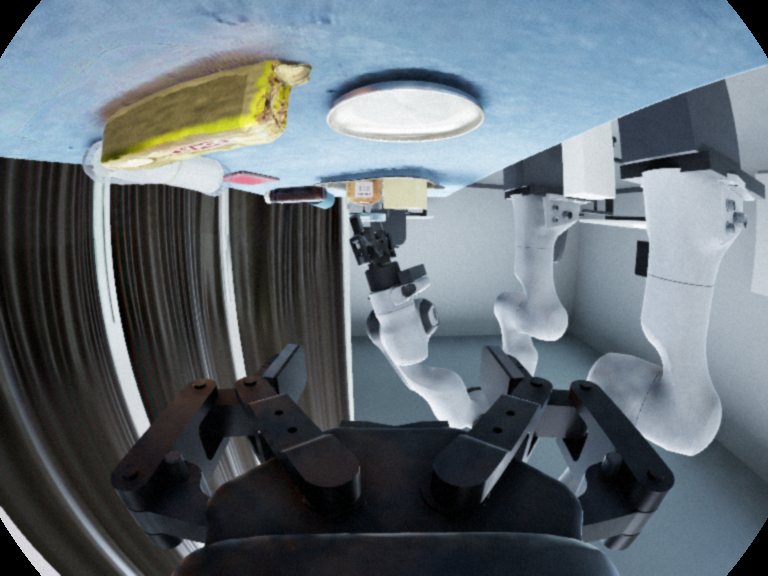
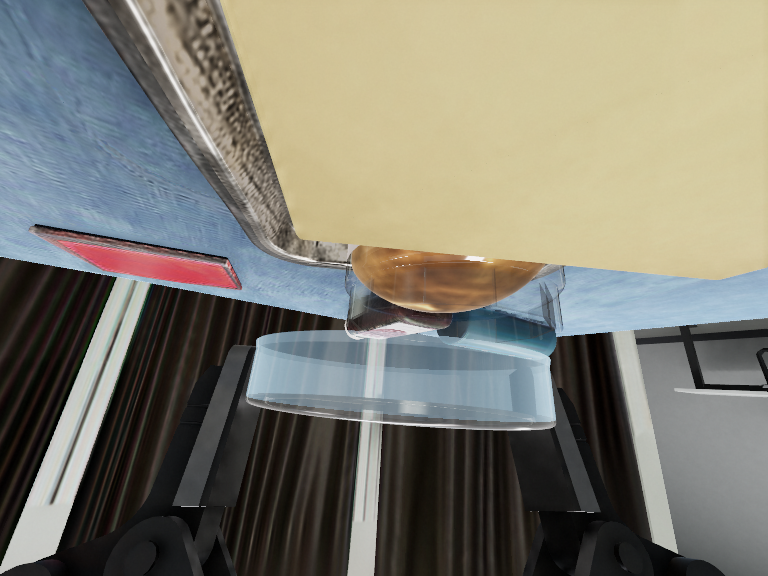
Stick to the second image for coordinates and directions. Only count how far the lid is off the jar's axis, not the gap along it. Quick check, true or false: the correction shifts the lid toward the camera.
False
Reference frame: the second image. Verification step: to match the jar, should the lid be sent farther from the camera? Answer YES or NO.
YES
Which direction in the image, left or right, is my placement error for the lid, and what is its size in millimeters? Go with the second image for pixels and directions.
Left, 16 mm
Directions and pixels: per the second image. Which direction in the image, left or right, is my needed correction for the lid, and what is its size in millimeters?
Right, 16 mm
